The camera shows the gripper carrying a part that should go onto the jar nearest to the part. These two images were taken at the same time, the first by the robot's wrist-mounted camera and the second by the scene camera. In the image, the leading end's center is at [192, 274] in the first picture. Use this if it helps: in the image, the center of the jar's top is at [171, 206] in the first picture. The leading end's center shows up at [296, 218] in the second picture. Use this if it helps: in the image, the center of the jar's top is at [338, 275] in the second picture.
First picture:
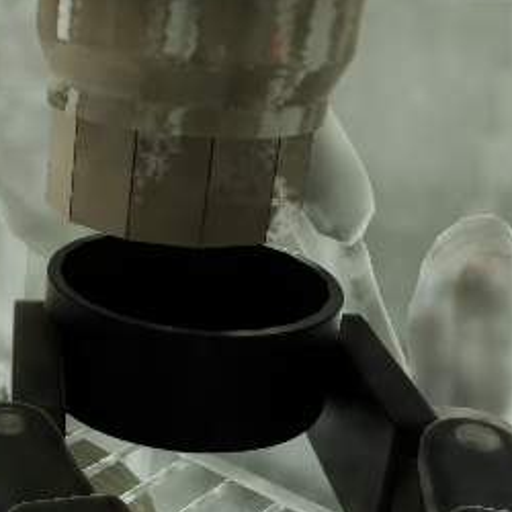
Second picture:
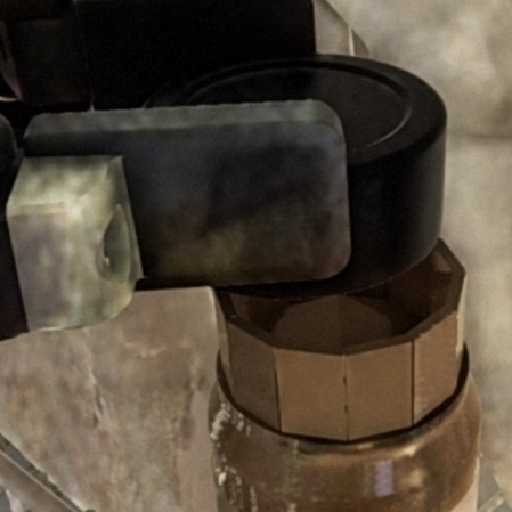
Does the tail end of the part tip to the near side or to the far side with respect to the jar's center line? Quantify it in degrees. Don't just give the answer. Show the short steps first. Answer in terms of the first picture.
Leading end at [192, 274]
10 mm back along its center line: [186, 333]
If it were straight, that would be at [184, 334]
The difference has a component of 0.3 px to the far side
At about 2.59 px/mm, that's 0.3 / 2.59 = 0.1 mm
Its tail end leans asin(0.1 / 10) = 1° that way, so its leading end points to the near side
So: 1 deg to the far side
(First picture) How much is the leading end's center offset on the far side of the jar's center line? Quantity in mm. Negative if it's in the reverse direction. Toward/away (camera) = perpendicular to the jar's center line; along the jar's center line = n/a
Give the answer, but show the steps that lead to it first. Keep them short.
The first picture: leading end at [192, 274], jar at [171, 206]
The second picture: leading end at [296, 218], jar at [338, 275]
Let g be the gap along the axis, d the offset away from the first picture's camera, and s the offset to the right in the first picture
s ≈ 4.4 mm
In the first picture it looks 10.0 mm out along the axis: 0.96 g - 0.29 d = 10.0
In the second picture it looks -6.3 mm across the axis (right is positive): 0.96 d - 0.27 s = -6.3
Solving: g = 8.8 mm, d = -5.3 mm
So: -5.3
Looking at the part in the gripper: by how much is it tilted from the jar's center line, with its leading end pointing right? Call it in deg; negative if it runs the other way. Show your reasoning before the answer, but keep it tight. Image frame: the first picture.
Leading end at [192, 274]
10 mm back along its center line: [186, 333]
If it were straight, that would be at [184, 334]
The difference has a component of 1.4 px right
At about 6.49 px/mm, that's 1.4 / 6.49 = 0.2 mm
Its tail end leans asin(0.2 / 10) = 1° that way, so its leading end points left
So: -1
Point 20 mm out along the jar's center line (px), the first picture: [157, 323]
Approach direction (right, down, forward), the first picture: [0.06, -0.93, -0.35]
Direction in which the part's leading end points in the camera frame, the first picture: [0.03, -0.93, -0.36]
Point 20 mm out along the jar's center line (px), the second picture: [335, 161]
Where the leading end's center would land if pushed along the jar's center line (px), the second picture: [298, 266]
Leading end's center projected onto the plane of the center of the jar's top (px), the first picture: [199, 220]
